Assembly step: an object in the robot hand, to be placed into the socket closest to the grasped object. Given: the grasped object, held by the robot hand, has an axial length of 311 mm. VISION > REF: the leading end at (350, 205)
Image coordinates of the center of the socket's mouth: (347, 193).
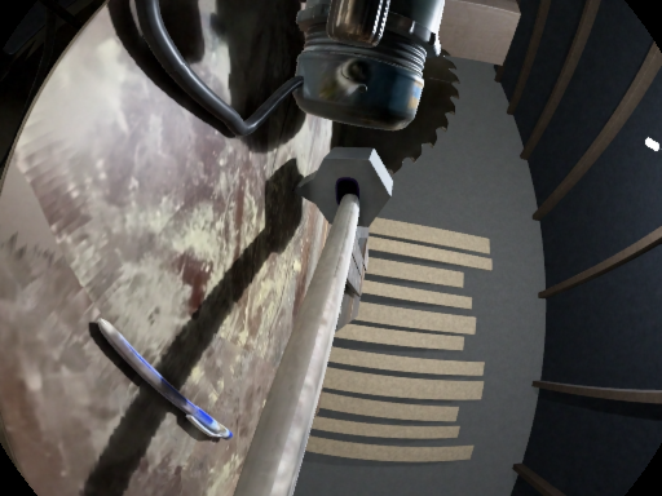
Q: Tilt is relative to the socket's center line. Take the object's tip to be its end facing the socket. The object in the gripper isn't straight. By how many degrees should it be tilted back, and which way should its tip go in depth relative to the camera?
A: 2.6°, tip toward the camera

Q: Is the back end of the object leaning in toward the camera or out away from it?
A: toward

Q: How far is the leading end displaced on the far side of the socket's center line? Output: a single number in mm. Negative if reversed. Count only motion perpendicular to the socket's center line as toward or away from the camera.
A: +9

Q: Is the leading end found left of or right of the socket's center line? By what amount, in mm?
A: right, 7 mm

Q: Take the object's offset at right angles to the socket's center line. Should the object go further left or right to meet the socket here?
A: left
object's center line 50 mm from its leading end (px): (342, 233)
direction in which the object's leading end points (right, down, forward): [0.19, -0.57, 0.80]
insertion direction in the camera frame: [0.25, -0.58, 0.77]
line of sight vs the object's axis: 27.0°
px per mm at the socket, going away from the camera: 0.9

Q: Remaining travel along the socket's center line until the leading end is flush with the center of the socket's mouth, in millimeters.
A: Unclear at this size: probably 0 to 20 mm. A closer look would help.
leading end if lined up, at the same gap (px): (346, 194)
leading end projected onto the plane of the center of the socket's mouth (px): (351, 204)
